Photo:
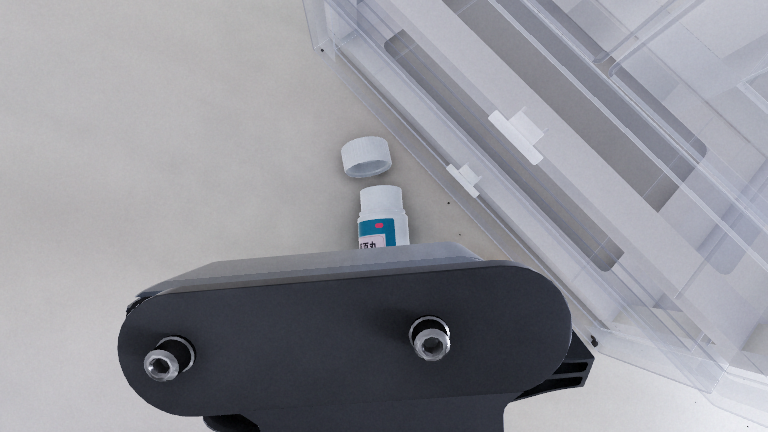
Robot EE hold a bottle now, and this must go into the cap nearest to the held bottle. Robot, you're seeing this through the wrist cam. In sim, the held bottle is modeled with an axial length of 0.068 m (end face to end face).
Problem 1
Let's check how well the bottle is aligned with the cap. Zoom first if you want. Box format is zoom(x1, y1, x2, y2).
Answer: zoom(310, 130, 450, 270)
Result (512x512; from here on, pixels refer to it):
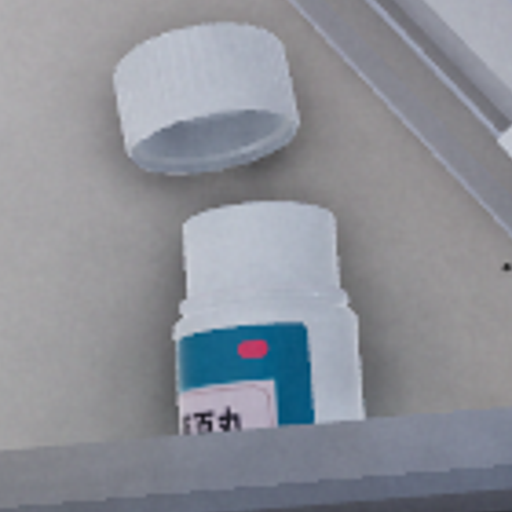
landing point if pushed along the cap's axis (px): (242, 141)
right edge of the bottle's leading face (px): (333, 218)
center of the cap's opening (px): (214, 143)
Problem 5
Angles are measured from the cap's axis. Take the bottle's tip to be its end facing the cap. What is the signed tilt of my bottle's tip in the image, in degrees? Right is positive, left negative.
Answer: 7°
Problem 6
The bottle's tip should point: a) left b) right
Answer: a
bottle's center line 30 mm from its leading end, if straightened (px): (288, 367)
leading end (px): (258, 224)
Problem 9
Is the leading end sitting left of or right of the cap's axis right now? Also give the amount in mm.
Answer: right, 5.7 mm
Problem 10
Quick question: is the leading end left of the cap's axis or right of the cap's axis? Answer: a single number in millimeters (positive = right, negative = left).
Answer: 5.7
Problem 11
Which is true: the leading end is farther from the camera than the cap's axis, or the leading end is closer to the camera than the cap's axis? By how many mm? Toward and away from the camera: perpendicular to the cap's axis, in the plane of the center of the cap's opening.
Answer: Hard to tell from this view: probably between 1.0 mm closer and 9.0 mm farther. I'd look again from closer, or from another side.
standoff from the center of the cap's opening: 18.0 mm
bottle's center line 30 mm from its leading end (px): (268, 369)
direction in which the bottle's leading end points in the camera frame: [-0.07, -0.98, 0.17]
